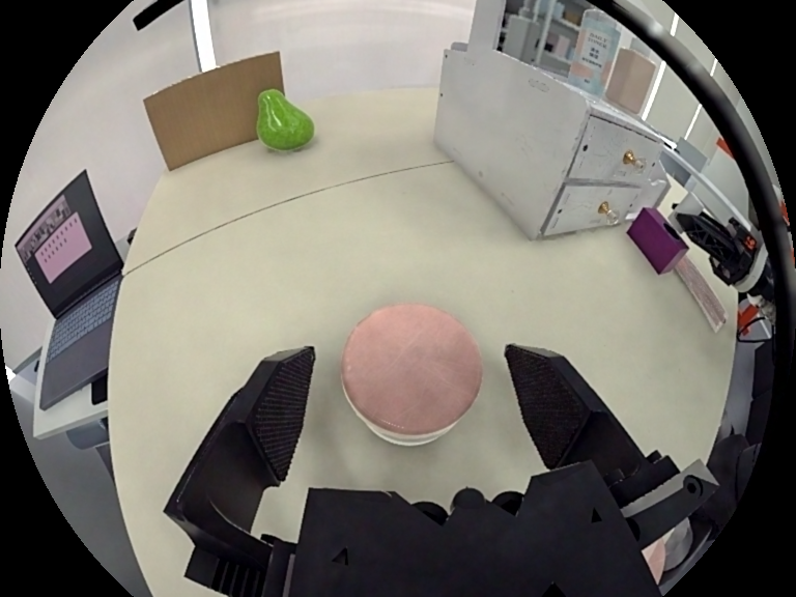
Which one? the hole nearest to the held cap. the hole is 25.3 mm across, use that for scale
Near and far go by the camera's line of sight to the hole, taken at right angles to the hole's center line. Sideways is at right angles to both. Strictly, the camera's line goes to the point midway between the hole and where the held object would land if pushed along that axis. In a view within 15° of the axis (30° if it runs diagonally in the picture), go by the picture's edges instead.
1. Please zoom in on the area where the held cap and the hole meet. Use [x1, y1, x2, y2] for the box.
[610, 170, 720, 280]
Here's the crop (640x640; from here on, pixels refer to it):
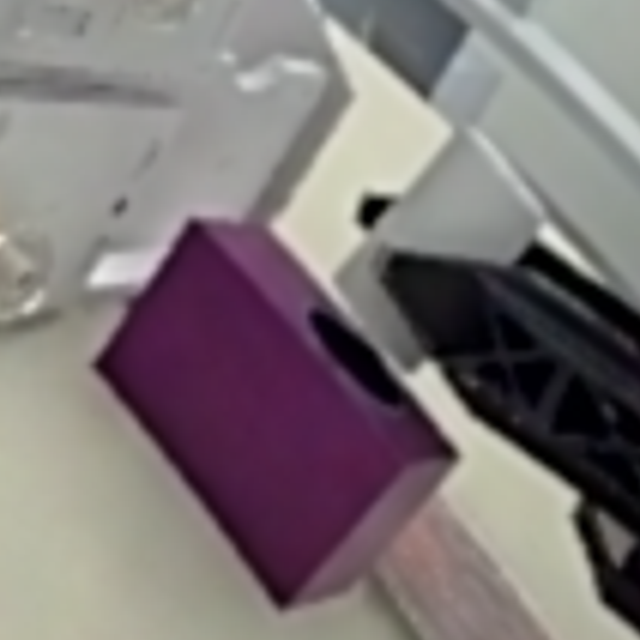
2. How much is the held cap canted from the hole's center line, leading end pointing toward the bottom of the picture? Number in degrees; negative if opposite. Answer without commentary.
-6
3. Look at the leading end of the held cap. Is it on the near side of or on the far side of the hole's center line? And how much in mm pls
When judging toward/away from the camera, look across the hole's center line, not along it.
Unclear from this view: somewhere between 4 mm to the near side and 15 mm to the far side. A closer look or another angle would help.
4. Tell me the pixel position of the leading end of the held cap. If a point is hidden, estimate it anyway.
(373, 325)
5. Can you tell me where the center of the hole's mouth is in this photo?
(355, 358)
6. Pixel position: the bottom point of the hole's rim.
(401, 406)
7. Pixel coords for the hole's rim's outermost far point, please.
(365, 345)
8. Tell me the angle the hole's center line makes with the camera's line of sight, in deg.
74°
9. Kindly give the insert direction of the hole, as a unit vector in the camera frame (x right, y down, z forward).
[-0.05, 0.58, 0.82]
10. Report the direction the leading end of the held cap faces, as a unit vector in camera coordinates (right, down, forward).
[-0.17, 0.53, 0.83]
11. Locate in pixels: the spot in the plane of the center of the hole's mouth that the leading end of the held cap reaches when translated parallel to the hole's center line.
(352, 354)
